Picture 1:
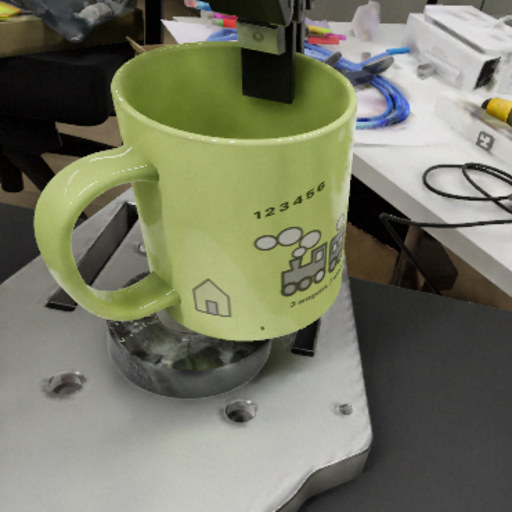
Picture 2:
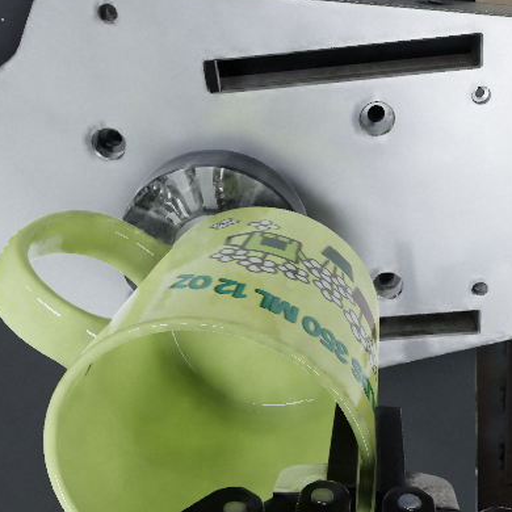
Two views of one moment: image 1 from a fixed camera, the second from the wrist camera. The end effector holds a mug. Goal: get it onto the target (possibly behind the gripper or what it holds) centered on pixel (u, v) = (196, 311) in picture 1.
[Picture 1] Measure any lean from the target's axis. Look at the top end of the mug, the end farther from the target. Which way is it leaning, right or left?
Left

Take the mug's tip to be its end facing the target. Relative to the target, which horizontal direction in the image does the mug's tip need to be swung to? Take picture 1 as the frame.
Left

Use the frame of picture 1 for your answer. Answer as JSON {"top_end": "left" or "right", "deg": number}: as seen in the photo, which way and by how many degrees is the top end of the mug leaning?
{"top_end": "left", "deg": 8}

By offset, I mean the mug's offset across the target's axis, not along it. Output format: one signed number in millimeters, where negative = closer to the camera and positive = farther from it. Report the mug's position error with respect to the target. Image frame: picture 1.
14.7

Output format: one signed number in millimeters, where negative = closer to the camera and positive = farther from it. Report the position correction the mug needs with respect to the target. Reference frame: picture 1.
-14.7

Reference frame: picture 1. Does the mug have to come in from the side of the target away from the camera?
Yes

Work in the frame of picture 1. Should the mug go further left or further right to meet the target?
left

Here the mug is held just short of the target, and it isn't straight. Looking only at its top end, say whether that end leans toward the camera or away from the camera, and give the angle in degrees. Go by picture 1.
Toward the camera, 2°

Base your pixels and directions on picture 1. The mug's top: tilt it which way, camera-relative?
Away from the camera.
